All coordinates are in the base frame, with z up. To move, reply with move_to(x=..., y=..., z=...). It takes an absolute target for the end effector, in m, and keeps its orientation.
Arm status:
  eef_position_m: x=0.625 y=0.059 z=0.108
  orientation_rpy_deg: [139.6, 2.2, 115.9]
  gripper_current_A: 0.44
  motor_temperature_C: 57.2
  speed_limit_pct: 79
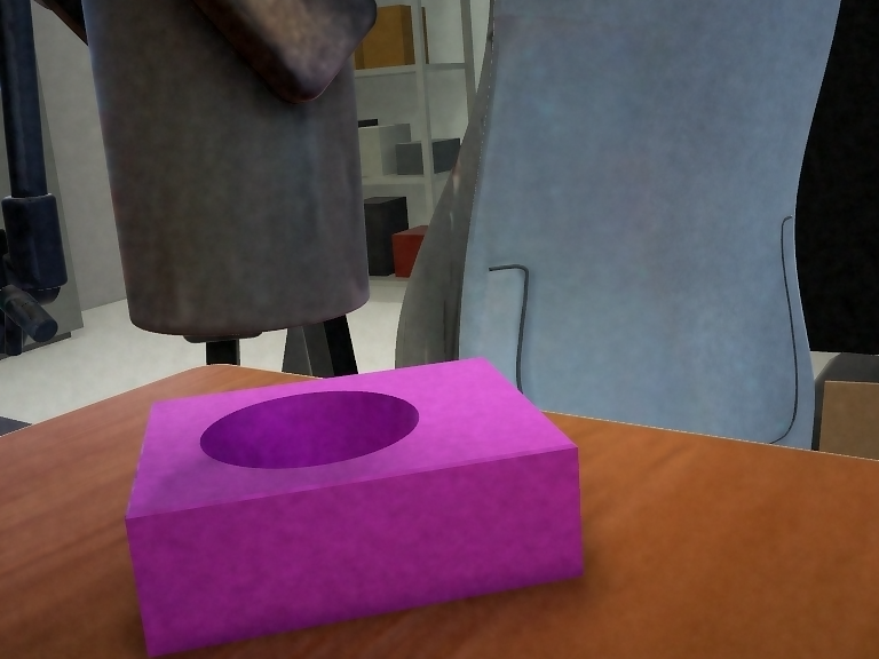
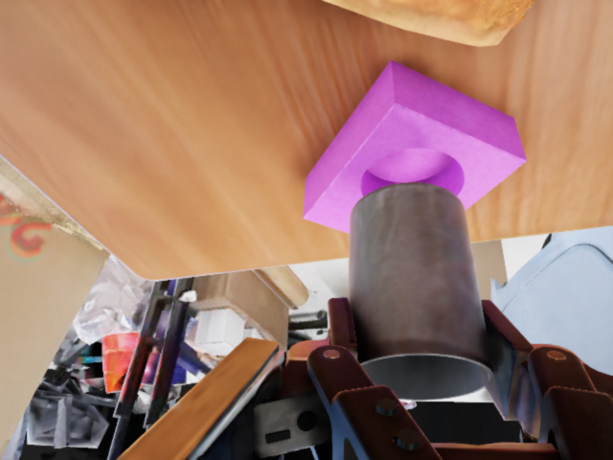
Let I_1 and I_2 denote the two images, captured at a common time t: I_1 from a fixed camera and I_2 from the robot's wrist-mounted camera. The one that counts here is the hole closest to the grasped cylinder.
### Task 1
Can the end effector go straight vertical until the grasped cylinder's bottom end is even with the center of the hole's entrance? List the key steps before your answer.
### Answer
Now at x=0.625 y=0.059 z=0.108
Move by x=0.000 y=0.000 z=-0.028
x: 0.625 + 0.000 = 0.625
y: 0.059 + 0.000 = 0.059
z: 0.108 - 0.028 = 0.080
So: move_to(x=0.625, y=0.059, z=0.080)

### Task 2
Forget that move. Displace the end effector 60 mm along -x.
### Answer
move_to(x=0.565, y=0.059, z=0.108)
